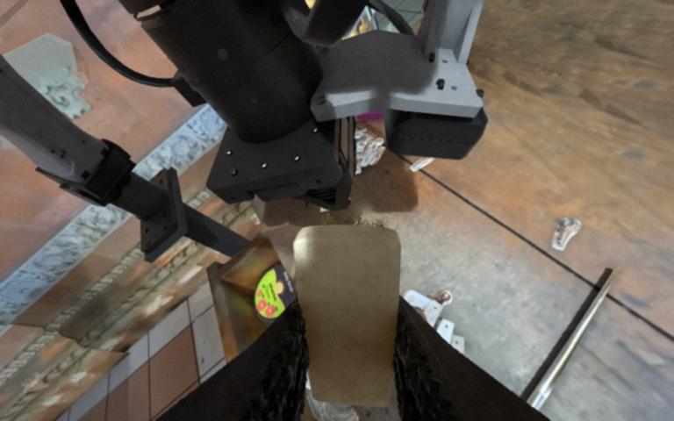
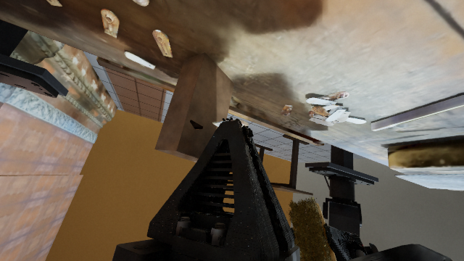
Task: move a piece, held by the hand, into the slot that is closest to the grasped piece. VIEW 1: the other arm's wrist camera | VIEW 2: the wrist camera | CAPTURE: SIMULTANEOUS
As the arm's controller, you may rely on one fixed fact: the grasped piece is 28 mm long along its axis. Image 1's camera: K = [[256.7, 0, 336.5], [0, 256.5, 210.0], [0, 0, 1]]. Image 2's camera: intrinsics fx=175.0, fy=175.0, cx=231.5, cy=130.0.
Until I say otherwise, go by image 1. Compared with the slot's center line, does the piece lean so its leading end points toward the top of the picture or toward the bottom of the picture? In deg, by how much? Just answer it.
0°

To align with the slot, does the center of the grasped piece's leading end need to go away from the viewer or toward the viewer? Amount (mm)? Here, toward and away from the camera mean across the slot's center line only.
Away, 1.8 mm

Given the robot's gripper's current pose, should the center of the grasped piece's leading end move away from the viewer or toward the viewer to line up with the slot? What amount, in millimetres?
Away, 1.8 mm
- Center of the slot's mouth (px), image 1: (306, 201)
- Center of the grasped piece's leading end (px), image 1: (320, 207)
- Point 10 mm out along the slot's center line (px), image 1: (316, 199)
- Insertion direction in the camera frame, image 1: [-0.90, 0.24, 0.36]
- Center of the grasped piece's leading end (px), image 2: (215, 124)
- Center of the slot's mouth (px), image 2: (196, 126)
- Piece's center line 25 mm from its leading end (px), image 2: (243, 123)
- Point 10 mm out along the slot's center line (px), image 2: (205, 125)
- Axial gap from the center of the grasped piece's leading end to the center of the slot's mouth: 12.5 mm
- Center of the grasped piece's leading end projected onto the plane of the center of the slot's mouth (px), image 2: (203, 125)
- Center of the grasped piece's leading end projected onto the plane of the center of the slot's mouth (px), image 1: (308, 211)

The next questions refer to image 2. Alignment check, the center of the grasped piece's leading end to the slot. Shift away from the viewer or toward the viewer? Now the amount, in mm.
Toward, 8.6 mm

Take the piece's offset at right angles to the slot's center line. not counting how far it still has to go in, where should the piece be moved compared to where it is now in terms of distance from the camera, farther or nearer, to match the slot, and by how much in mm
nearer, 8.6 mm
